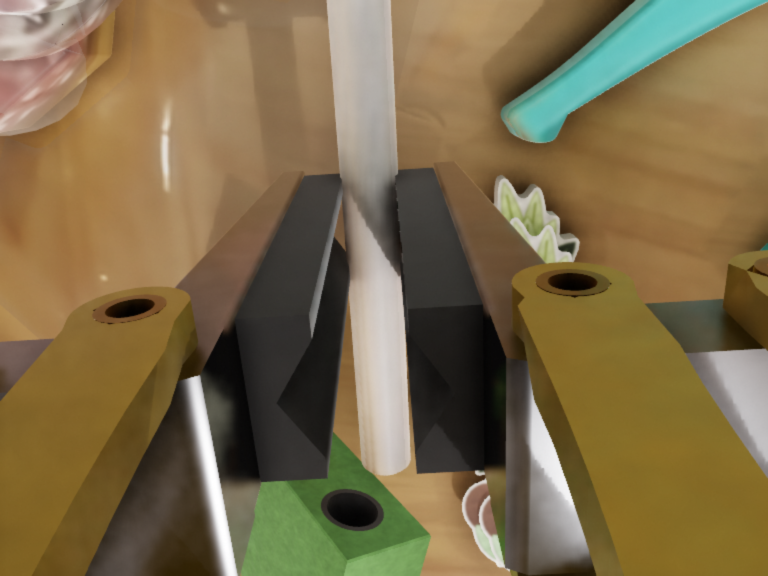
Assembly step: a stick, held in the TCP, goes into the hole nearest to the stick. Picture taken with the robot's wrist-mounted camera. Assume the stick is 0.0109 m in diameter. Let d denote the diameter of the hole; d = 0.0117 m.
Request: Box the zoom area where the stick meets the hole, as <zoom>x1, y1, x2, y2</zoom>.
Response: <zoom>240, 286, 530, 576</zoom>
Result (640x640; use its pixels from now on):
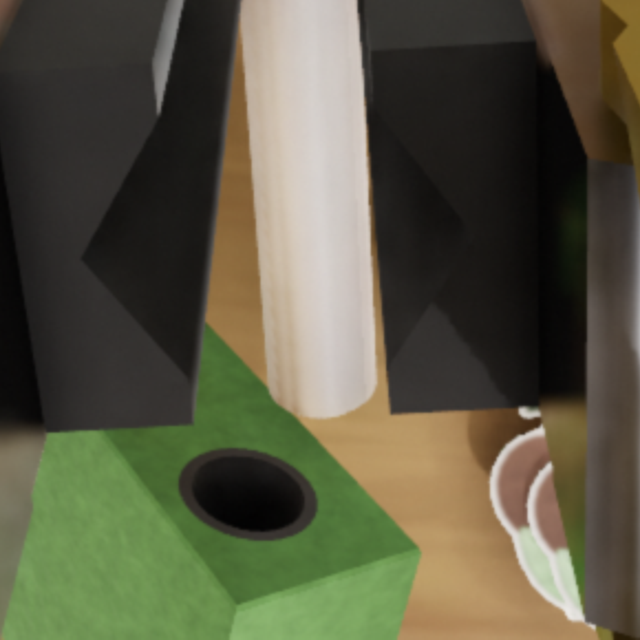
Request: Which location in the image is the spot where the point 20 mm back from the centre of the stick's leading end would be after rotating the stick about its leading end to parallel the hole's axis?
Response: (365, 214)
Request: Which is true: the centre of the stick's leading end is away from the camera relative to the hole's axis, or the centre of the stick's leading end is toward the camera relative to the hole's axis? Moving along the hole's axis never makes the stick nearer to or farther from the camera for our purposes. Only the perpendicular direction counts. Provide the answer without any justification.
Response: Away
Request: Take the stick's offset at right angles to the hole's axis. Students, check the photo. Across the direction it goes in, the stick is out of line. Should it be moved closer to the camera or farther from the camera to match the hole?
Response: Closer
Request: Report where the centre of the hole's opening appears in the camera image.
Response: (248, 492)
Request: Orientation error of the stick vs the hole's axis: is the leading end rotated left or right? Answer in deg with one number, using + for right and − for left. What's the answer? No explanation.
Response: 14
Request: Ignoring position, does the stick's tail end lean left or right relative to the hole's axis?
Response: Left
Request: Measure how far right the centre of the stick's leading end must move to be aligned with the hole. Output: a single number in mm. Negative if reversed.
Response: -4.9
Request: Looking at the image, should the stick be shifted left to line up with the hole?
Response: Yes
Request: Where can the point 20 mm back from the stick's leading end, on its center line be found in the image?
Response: (312, 215)
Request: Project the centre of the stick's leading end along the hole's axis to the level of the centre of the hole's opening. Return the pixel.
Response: (299, 482)
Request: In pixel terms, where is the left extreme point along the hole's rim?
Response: (192, 478)
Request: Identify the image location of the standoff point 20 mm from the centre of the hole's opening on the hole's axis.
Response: (287, 323)
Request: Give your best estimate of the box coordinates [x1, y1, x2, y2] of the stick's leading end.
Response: [269, 356, 376, 422]
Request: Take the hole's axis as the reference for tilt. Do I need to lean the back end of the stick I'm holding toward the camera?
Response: No.
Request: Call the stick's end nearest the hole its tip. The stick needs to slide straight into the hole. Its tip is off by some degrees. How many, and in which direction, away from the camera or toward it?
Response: 5 degrees, away from the camera.
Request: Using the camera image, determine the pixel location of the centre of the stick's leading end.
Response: (322, 388)
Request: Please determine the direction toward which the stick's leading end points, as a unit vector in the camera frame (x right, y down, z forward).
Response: [0.05, 0.93, 0.36]
